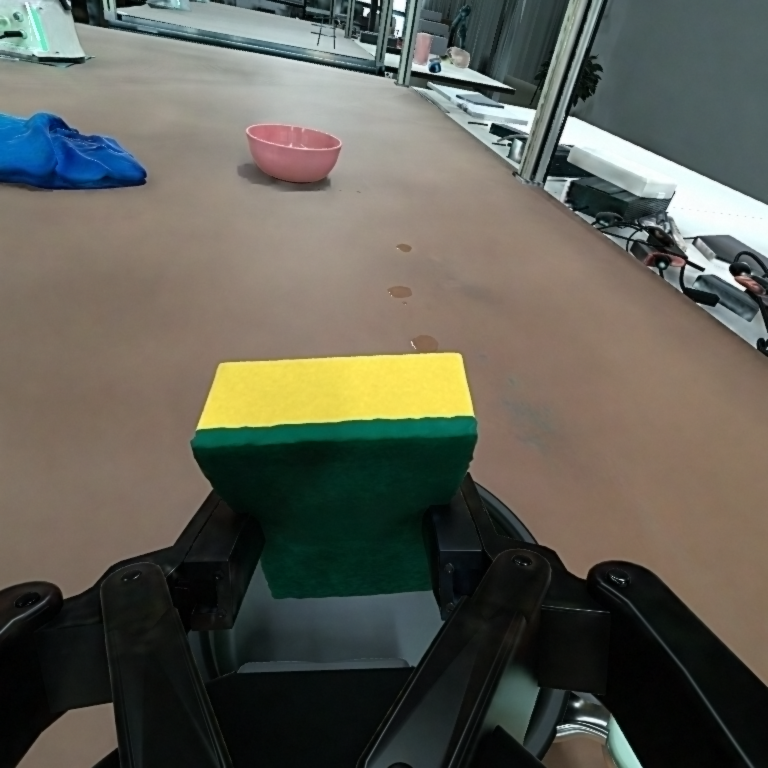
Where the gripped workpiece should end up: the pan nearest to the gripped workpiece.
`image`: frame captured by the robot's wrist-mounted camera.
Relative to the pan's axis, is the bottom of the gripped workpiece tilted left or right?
Right

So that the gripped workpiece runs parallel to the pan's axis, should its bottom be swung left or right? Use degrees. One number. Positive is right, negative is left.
-8

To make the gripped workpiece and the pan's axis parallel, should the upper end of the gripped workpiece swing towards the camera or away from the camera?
Away

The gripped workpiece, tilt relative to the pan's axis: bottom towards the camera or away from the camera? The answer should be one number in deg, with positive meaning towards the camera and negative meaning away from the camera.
-12

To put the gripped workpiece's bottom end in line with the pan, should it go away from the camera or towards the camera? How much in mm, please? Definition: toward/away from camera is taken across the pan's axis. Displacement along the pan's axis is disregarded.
8 mm away

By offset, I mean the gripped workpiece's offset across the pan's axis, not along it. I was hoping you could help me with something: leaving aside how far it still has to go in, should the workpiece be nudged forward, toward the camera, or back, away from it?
back

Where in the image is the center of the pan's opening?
(387, 582)

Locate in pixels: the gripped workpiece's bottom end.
(349, 562)

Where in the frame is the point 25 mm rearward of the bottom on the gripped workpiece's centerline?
(345, 533)

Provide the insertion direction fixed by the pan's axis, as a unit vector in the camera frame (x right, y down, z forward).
[-0.17, 0.78, 0.60]

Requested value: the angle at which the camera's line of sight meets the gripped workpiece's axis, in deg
24

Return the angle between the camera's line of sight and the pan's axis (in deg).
32

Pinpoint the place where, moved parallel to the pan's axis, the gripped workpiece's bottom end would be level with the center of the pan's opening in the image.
(344, 586)

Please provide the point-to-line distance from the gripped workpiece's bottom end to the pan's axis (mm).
19
